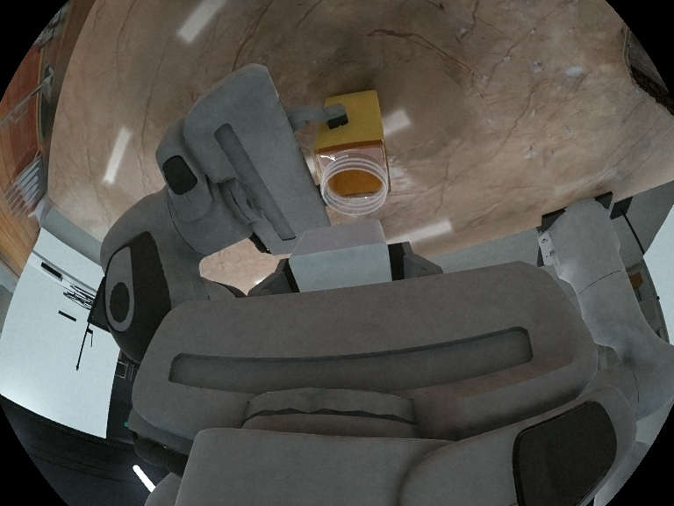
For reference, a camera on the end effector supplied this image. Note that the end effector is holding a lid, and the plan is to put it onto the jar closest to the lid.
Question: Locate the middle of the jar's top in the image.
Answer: (354, 194)
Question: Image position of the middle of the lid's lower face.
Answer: (347, 257)
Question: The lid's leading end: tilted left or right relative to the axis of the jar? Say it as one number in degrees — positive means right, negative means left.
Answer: 1
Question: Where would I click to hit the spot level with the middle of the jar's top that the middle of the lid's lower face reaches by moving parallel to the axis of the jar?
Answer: (349, 211)
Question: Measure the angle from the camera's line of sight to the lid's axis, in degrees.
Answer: 33
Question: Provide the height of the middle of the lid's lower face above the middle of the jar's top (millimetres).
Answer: 42.5
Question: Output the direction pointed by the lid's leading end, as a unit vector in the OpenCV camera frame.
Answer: [0.08, -0.53, 0.84]
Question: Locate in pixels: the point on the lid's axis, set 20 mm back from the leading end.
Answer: (346, 274)
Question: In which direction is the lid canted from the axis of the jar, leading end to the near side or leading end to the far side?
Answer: Far side
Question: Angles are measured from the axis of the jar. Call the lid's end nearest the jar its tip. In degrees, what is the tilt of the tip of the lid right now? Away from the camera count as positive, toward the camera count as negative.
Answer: +25°
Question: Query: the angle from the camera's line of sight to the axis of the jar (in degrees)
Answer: 44
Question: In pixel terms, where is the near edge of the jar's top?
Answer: (355, 168)
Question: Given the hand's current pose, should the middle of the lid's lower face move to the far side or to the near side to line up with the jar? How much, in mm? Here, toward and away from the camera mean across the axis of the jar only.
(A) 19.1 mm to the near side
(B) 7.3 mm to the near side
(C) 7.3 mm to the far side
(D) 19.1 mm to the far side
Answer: A
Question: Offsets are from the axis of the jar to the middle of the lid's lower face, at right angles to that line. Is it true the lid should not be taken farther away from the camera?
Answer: Yes
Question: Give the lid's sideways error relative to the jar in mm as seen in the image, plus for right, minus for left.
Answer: -3.1 mm
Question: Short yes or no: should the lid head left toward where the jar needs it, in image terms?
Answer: No
